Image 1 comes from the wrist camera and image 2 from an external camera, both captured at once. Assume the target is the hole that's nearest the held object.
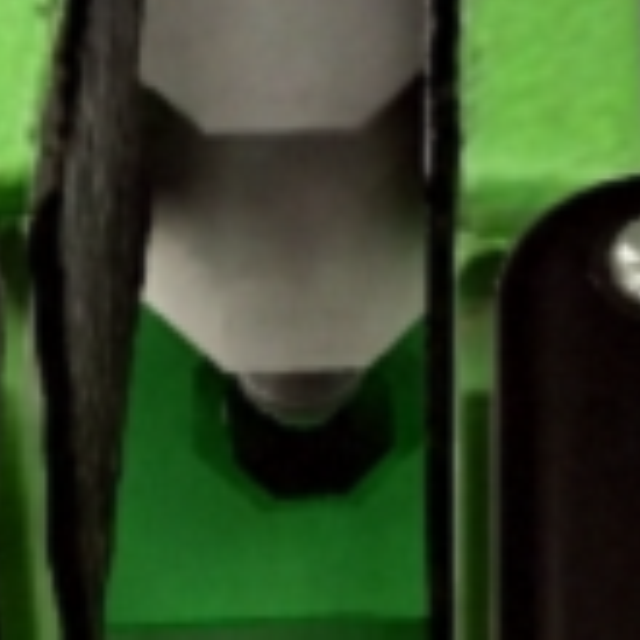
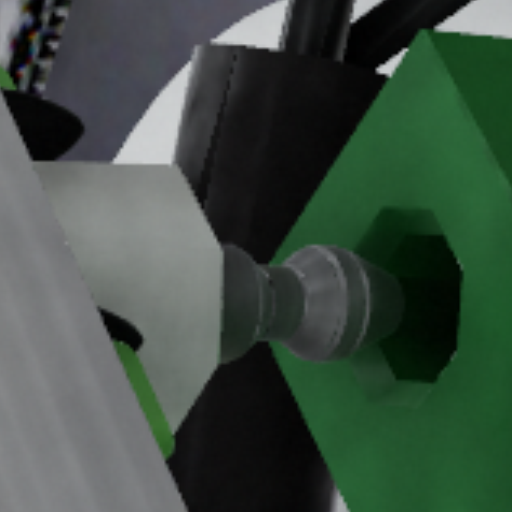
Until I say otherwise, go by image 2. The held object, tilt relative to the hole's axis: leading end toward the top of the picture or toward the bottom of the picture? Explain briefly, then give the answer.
Leading end at (388, 304)
20 mm back along its center line: (106, 302)
If it were straight, that would be at (105, 288)
The difference has a component of 13.9 px toward the bottom of the picture
At about 17.3 px/mm, that's 13.9 / 17.3 = 0.8 mm
Its rear end leans asin(0.8 / 20) = 2° that way, so its leading end points toward the top of the picture
Answer: Up
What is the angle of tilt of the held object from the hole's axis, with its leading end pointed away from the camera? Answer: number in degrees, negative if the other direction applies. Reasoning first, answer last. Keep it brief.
If it were straight, the held object would be seen about 54° from end-on
It's seen about 54° from end-on
Its rear end leans 54 - 54 = 0°
Answer: 0
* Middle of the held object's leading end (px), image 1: (303, 397)
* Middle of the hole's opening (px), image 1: (306, 405)
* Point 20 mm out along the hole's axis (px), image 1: (281, 198)
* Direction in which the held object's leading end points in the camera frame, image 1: [0.04, 0.67, 0.74]
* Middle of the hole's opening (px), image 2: (399, 307)
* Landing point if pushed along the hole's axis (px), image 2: (399, 304)
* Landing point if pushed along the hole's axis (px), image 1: (304, 404)
